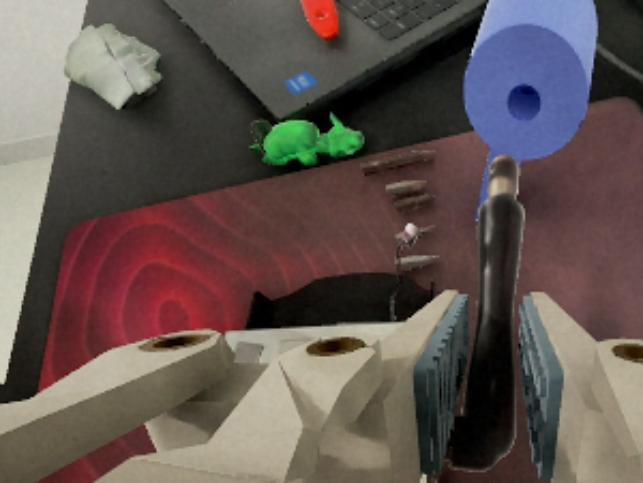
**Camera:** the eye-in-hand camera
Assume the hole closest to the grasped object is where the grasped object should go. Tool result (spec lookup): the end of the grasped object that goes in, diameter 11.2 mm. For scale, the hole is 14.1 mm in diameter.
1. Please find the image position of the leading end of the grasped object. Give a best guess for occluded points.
(504, 165)
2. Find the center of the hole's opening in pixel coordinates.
(523, 103)
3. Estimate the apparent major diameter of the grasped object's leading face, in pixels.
28
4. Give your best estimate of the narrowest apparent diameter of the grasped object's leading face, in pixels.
25
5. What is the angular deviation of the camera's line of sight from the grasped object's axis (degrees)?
38.7
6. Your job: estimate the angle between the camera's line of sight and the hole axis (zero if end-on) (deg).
32.8
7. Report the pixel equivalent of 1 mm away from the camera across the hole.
2.6
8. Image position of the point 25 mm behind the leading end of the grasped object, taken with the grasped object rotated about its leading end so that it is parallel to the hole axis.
(492, 218)
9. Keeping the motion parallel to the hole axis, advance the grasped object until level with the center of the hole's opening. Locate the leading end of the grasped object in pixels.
(519, 99)
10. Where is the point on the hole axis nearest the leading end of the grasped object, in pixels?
(508, 169)
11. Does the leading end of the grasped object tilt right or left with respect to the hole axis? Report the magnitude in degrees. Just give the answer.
6.5° left
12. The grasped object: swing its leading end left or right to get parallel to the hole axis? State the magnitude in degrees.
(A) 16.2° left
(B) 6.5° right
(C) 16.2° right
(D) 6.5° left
B
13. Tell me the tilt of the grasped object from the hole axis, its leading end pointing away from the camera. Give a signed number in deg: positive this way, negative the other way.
2.3
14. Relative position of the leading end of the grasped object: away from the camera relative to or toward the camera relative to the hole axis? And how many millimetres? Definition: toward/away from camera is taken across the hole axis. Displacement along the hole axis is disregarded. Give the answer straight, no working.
1.1 mm toward
